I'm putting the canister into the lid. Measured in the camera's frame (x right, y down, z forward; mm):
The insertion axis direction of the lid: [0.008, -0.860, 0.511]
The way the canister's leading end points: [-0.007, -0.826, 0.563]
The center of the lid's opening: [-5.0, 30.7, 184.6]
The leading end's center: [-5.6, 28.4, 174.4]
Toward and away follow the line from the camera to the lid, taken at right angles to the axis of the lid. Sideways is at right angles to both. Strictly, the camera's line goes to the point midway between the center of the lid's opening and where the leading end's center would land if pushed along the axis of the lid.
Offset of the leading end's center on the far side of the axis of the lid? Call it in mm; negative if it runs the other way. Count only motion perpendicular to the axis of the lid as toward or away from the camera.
-9.9
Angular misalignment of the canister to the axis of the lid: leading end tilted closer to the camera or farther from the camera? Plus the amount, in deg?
4 deg farther
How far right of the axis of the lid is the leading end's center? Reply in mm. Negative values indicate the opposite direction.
-0.9
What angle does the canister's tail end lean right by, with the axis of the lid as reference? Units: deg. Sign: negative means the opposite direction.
1
